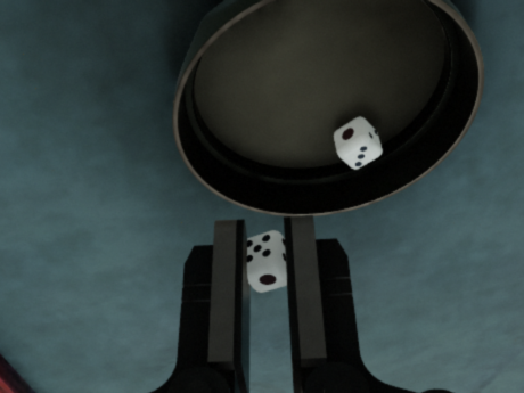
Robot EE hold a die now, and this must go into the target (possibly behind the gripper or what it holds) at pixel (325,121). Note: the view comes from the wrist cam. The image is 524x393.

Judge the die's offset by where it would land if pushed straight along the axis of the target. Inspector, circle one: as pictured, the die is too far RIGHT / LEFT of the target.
Left

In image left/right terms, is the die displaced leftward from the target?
Yes

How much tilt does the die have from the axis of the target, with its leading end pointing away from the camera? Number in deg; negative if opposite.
+6

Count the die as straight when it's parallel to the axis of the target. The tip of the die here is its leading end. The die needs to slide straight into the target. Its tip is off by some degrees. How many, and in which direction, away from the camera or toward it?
6 degrees, away from the camera.

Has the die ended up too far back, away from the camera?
Yes

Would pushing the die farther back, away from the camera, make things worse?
Yes

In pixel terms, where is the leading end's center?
(266, 244)

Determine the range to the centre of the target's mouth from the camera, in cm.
17.7 cm

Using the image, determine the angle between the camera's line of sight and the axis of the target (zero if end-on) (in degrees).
45°

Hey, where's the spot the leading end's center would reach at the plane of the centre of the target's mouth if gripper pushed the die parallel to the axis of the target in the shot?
(255, 144)

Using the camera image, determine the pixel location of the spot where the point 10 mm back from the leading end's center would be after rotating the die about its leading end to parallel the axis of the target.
(270, 278)

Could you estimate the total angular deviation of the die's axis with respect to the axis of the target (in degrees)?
7°
